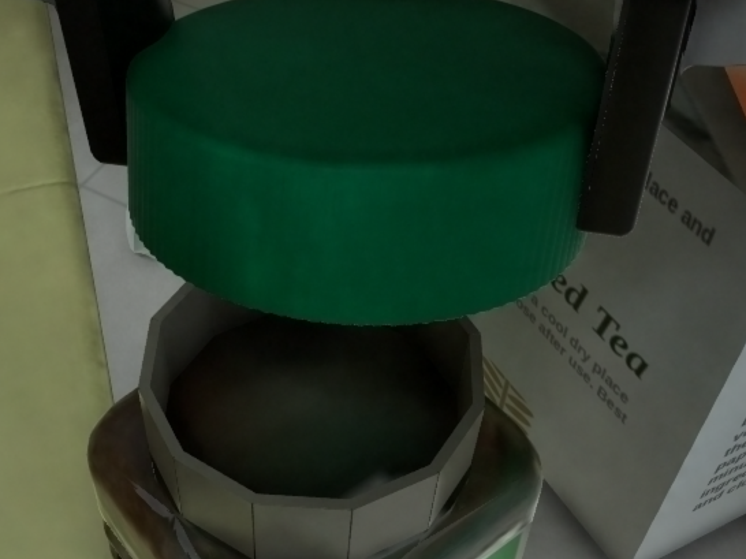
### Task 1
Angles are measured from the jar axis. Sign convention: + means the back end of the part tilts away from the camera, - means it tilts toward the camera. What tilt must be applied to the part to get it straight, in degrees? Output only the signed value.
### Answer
-15

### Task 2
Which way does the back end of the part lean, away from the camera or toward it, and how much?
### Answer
Away from the camera, 15 degrees.

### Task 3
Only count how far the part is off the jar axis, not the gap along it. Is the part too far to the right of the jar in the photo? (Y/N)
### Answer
Y

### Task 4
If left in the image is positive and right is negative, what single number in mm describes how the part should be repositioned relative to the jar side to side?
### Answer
+6 mm

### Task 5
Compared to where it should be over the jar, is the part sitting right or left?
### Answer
right

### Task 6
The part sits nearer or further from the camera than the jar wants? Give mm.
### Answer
Further, 4 mm.

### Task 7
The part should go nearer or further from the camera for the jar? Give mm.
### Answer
Nearer, 4 mm.

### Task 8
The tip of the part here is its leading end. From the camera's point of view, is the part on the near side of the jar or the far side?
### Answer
The far side.
